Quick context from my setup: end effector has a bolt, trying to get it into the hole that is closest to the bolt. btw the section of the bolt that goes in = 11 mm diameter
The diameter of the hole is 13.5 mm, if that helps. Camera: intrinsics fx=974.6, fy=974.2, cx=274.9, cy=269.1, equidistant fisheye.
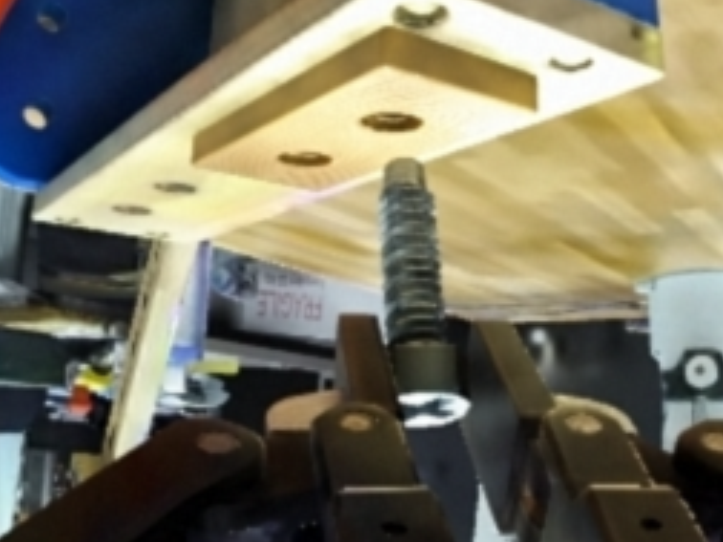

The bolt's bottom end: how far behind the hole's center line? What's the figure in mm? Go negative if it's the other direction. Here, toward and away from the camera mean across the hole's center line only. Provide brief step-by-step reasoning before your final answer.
Leading end at (403, 166), hole at (392, 123)
Gap along the axis ≈ 12.5 mm
Pushed straight in, it lands at (405, 107)
Its miss has a component of 15.7 px toward the viewer
Scale that way ≈ 1.57 px/mm
Offset = 15.7 / 1.57 = 10.0 mm
Answer: -10.0

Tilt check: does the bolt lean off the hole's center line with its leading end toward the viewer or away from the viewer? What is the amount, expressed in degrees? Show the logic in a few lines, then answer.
If it were straight, the bolt would be seen about 74° from end-on
It's seen about 58° from end-on
Its back end leans 74 - 58 = 16° toward the viewer, so its leading end points away from the viewer
Answer: Away, 16°

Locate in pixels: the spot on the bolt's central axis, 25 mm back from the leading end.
(412, 279)

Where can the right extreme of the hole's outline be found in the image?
(424, 124)

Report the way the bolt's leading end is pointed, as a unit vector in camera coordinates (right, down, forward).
[0.00, -0.90, 0.44]

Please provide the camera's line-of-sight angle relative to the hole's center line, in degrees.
71°

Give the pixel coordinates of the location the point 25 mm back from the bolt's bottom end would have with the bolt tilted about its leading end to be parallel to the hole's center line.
(398, 290)

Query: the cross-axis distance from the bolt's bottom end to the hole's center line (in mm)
10.3 mm
